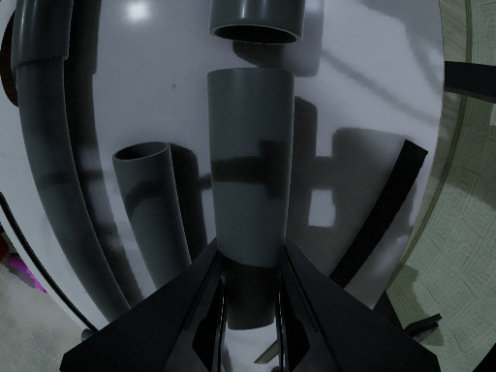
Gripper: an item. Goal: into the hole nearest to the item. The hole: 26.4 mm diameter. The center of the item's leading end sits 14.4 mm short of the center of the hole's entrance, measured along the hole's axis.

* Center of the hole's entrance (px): (255,35)
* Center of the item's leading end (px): (250,72)
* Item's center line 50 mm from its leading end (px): (250,218)
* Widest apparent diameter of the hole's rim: 81 px
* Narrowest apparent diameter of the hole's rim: 16 px
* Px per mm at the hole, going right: 2.9
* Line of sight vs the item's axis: 84 degrees
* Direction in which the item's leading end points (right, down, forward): [-0.01, -0.92, -0.40]
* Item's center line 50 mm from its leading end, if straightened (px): (239,213)
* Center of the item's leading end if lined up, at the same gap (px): (251,74)
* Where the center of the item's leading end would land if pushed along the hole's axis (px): (254,28)

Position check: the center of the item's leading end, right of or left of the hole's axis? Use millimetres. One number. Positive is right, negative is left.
-0.4

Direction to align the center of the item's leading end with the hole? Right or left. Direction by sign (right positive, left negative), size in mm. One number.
+0.4

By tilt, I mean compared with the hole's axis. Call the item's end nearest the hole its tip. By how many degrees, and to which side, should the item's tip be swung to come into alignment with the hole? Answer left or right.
5 degrees, right

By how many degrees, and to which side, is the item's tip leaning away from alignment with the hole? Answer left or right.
5 degrees, left

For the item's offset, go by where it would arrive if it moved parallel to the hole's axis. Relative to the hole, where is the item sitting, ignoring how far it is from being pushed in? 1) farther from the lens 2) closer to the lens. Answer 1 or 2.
2

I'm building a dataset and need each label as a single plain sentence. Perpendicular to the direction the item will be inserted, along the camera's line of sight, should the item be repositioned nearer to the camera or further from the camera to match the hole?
It should be repositioned further from the camera.

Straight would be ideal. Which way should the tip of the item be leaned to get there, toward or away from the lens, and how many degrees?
Toward the lens, 4°

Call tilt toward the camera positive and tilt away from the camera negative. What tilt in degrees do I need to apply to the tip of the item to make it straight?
+4°
